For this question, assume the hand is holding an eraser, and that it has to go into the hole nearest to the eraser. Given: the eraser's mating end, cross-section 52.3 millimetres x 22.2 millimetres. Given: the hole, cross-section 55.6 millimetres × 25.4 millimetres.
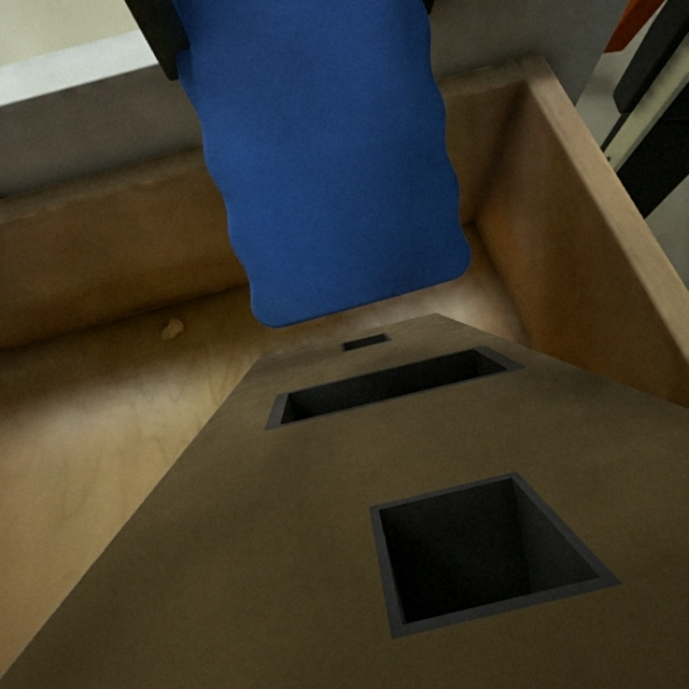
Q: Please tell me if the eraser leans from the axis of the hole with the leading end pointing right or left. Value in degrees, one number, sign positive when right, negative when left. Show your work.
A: Leading end at (362, 301)
50 mm back along its center line: (308, 87)
If it were straight, that would be at (313, 90)
The difference has a component of 3.9 px left
At about 4.4 px/mm, that's 3.9 / 4.4 = 0.9 mm
Its back end leans asin(0.9 / 50) = 1° that way, so its leading end points right
So: 1

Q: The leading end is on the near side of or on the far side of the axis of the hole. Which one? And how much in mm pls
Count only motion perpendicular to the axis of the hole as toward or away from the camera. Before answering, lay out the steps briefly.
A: Leading end at (362, 301), hole at (386, 382)
Gap along the axis ≈ 22.2 mm
Pushed straight in, it lands at (381, 384)
Its miss has a component of 0.5 px to the near side
Scale that way ≈ 1.11 px/mm
Offset = 0.5 / 1.11 = 0.5 mm
So: near side, 0.5 mm

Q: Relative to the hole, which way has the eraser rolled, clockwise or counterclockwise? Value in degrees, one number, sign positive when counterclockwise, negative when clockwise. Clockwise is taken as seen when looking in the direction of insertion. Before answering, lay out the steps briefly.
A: Across its leading end, its midline runs from (269, 327) to (452, 276)
Matched to the hole, that would run from (270, 325) to (454, 277)
So it's rolled about 4° counterclockwise
So: 4

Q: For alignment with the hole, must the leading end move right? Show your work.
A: Leading end at (362, 301), hole at (386, 382)
Gap along the axis ≈ 22.2 mm
Pushed straight in, it lands at (381, 384)
Its miss has a component of 5.6 px left
Scale that way ≈ 3.83 px/mm
Offset = 5.6 / 3.83 = 1.5 mm
So: yes

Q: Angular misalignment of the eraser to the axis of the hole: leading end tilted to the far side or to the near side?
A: far side

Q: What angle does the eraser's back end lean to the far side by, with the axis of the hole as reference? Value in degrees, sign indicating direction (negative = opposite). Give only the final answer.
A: -3

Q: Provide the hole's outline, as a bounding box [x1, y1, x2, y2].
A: [277, 349, 510, 425]

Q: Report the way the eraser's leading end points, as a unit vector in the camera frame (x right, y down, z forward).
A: [0.25, 0.94, 0.22]

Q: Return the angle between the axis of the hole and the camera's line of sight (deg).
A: 73°
